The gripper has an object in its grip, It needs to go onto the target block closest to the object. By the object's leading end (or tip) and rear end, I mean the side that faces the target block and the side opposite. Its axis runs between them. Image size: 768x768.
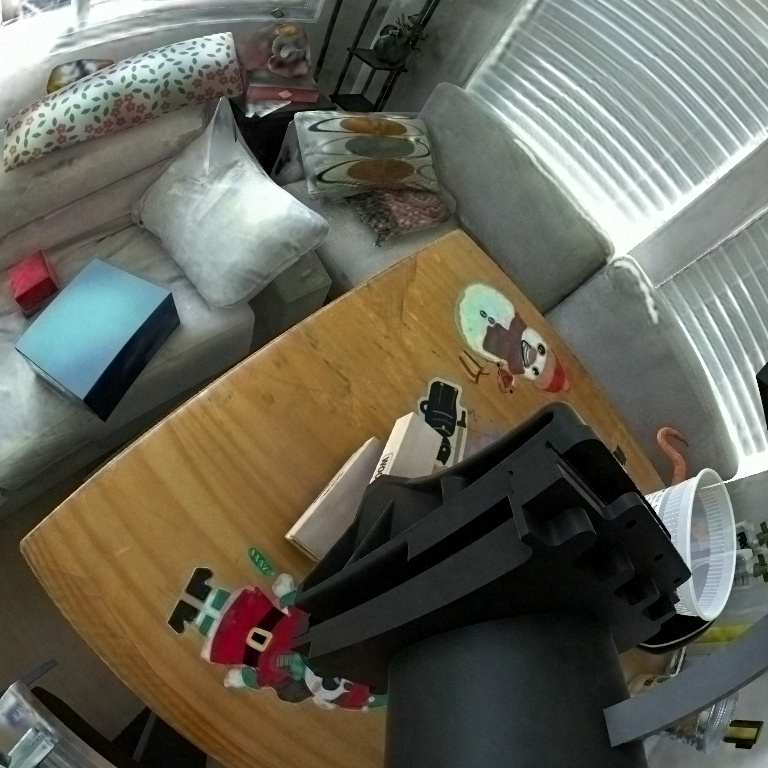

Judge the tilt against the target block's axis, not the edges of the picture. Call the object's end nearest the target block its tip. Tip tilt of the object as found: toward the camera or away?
As found, the tip is tilted 16° toward the camera.
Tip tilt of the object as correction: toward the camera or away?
As correction, the tip should be tilted 16° away from the camera.
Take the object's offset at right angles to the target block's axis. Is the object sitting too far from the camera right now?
Yes
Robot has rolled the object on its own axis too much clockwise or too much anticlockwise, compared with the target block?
anticlockwise
